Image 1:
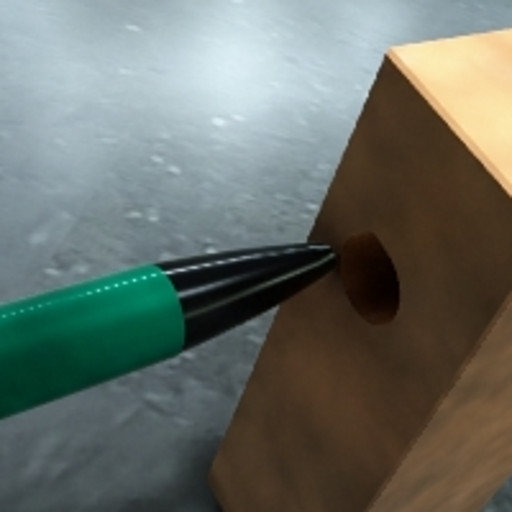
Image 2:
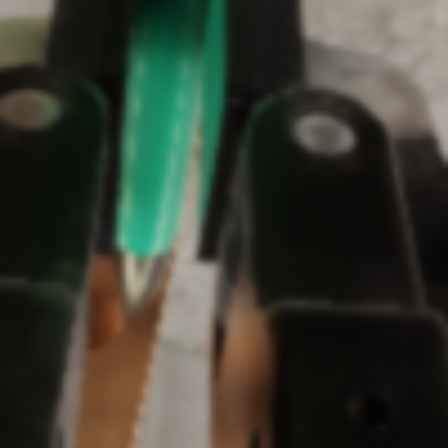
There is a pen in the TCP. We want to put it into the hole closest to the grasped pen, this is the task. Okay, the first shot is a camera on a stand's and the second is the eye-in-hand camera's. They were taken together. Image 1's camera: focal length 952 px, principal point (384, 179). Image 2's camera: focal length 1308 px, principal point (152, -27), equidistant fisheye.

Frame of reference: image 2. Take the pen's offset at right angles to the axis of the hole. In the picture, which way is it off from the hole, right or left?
right
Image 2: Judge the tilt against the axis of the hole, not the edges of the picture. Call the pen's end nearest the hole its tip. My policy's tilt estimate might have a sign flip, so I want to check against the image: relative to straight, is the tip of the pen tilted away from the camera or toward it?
The tip is tilted away from the camera.
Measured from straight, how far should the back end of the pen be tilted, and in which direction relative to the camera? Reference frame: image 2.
1.9°, away from the camera
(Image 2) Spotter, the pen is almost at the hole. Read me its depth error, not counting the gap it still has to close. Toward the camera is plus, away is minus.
-3.0 mm
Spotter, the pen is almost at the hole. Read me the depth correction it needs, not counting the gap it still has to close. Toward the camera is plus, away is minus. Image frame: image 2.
+3.0 mm
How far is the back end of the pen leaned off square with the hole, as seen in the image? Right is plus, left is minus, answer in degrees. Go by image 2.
-1.7°
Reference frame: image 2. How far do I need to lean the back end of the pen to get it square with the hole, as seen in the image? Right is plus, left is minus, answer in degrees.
1.7°
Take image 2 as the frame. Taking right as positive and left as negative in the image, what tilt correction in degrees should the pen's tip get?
-1.7°
